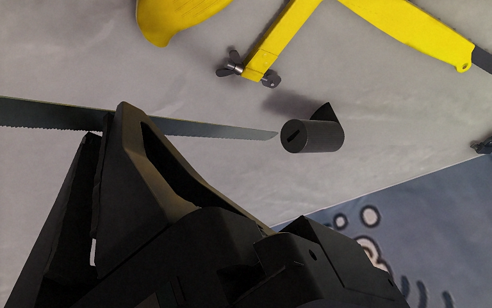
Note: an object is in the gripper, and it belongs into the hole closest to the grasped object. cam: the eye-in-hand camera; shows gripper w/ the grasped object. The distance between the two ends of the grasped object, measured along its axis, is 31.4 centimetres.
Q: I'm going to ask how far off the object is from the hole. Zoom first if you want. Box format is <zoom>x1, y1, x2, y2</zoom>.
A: <zoom>220, 90, 320, 190</zoom>
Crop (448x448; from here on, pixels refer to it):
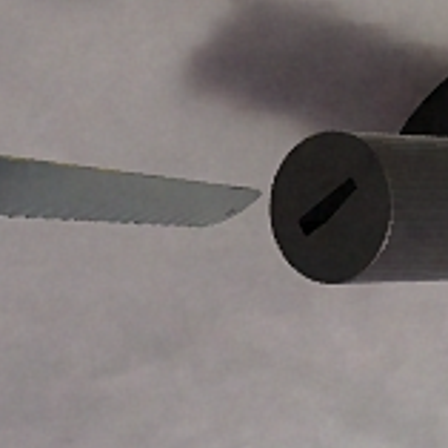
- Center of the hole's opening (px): (328, 207)
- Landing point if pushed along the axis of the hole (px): (341, 210)
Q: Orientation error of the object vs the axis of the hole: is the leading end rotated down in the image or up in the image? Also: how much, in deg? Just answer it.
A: Down, 1°
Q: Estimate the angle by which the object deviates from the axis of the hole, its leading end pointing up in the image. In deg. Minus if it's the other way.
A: -1
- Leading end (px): (241, 209)
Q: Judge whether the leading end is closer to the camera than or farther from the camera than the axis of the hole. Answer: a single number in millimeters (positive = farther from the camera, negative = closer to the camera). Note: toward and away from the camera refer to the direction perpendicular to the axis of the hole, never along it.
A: -3
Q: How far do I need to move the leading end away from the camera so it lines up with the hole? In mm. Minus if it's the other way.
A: 3
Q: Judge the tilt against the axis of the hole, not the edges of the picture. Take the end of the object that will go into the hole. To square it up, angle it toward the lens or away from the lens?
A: Toward the lens
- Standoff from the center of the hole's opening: 29 mm
